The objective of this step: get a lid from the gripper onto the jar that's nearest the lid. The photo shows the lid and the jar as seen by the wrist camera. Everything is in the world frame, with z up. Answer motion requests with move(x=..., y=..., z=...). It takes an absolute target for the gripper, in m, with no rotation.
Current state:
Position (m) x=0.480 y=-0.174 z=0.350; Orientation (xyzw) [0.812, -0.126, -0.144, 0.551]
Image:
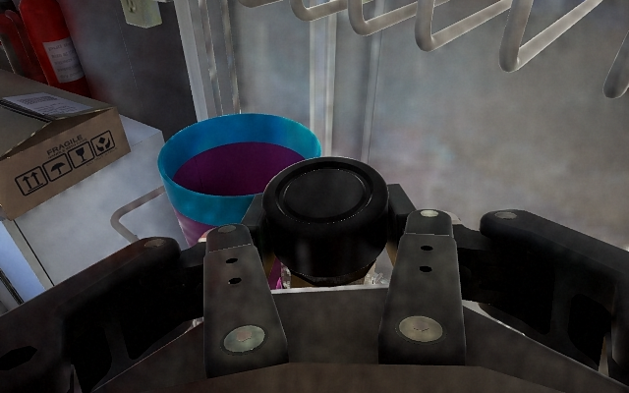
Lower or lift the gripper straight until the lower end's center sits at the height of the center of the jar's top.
move(x=0.480, y=-0.174, z=0.339)

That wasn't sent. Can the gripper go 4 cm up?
move(x=0.480, y=-0.174, z=0.390)

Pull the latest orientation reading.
[0.812, -0.126, -0.144, 0.551]
